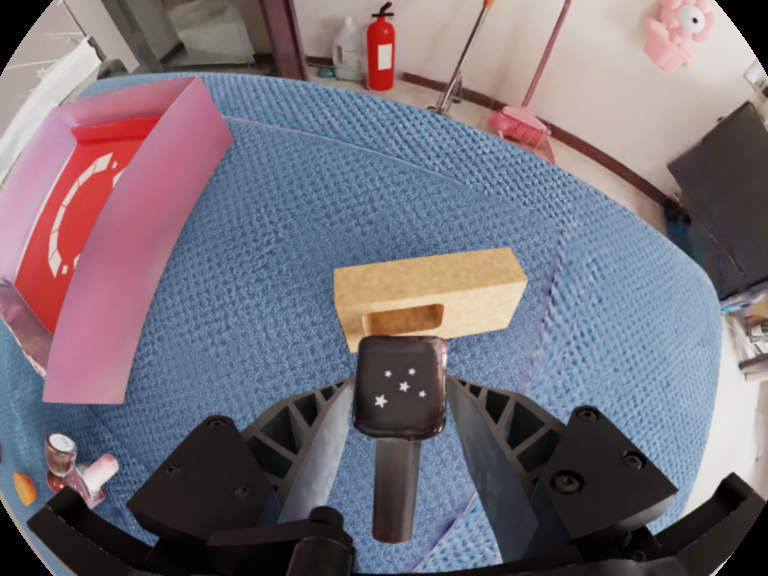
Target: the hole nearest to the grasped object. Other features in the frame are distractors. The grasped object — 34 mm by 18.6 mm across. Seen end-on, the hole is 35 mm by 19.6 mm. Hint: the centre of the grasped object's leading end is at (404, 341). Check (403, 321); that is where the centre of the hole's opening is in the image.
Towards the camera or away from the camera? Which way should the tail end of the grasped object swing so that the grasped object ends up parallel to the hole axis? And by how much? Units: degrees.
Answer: Towards, 13°
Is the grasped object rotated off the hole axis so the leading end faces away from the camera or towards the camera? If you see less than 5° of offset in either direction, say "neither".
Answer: Towards
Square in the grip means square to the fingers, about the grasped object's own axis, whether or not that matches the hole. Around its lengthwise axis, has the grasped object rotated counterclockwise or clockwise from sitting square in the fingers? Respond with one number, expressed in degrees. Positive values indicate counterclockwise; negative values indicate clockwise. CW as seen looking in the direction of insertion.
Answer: 8
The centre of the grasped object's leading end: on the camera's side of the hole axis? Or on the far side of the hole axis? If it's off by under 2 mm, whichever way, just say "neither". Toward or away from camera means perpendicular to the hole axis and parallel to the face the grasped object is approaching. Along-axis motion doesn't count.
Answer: Camera's side
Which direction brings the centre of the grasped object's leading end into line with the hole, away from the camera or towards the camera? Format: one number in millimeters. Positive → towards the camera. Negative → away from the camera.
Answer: -4.5
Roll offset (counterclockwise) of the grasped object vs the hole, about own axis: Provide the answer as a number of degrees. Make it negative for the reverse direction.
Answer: 8
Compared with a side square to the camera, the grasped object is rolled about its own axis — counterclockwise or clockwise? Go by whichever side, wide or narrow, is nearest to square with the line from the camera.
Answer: Counterclockwise
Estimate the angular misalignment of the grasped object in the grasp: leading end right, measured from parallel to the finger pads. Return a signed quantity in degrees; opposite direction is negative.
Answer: 4
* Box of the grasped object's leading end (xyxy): [358, 334, 445, 347]
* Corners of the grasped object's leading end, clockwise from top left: (358, 334), (445, 334), (445, 347), (369, 347)
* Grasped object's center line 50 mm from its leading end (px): (397, 469)
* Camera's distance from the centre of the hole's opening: 13.1 cm
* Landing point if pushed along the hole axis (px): (399, 316)
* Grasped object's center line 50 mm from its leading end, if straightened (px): (427, 468)
